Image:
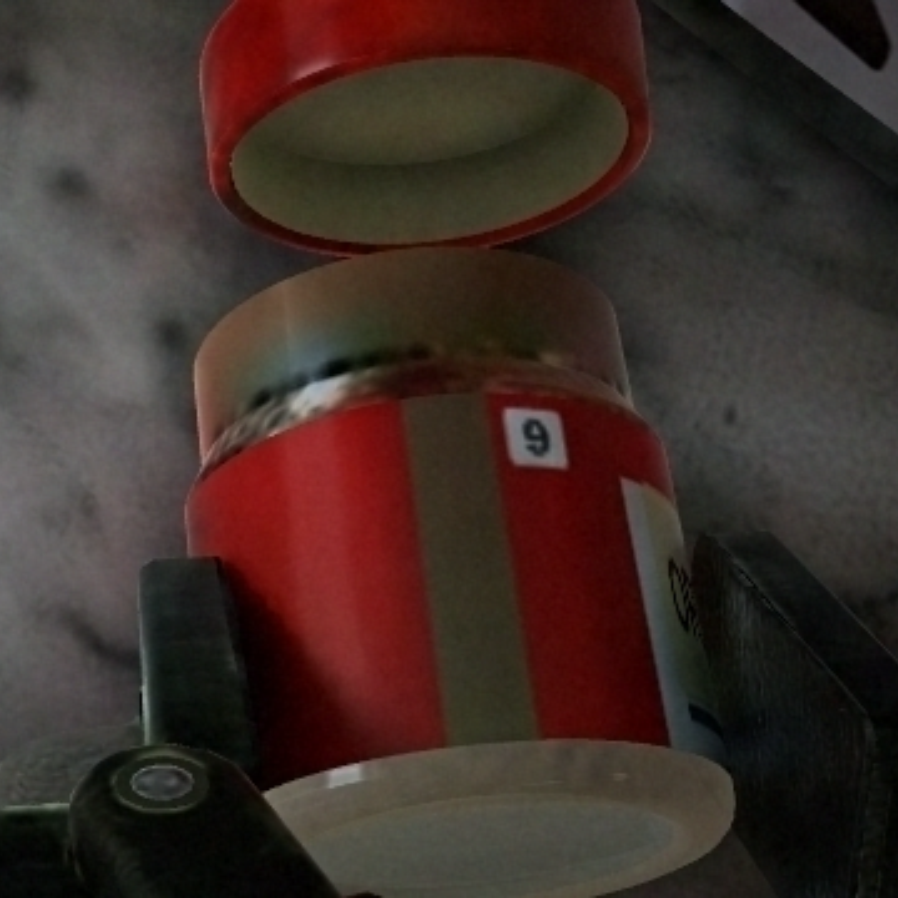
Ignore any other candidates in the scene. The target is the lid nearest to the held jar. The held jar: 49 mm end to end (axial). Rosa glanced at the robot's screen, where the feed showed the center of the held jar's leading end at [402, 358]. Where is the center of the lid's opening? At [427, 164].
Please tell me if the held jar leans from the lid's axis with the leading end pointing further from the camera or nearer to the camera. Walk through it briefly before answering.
Leading end at [402, 358]
30 mm back along its center line: [444, 653]
If it were straight, that would be at [433, 663]
The difference has a component of 7.5 px nearer to the camera
At about 2.54 px/mm, that's 7.5 / 2.54 = 3.0 mm
Its rear end leans asin(3.0 / 30) = 6° that way, so its leading end points further from the camera
Final answer: further
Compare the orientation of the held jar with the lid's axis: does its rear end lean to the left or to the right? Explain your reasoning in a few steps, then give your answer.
Leading end at [402, 358]
30 mm back along its center line: [444, 653]
If it were straight, that would be at [433, 663]
The difference has a component of 12.5 px to the right
At about 11.24 px/mm, that's 12.5 / 11.24 = 1.1 mm
Its rear end leans asin(1.1 / 30) = 2° that way, so its leading end points to the left
Final answer: right
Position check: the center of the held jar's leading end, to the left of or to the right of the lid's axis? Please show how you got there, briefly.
Leading end at [402, 358], lid at [427, 164]
Gap along the axis ≈ 20.6 mm
Pushed straight in, it lands at [384, 168]
Its miss has a component of 43.7 px to the left
Scale that way ≈ 10.17 px/mm
Offset = 43.7 / 10.17 = 4.3 mm
Final answer: left
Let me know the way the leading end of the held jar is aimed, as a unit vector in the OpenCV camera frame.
[-0.06, -0.90, 0.44]
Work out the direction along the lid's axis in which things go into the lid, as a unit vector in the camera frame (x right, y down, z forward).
[-0.04, -0.94, 0.34]
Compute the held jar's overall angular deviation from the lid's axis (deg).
6
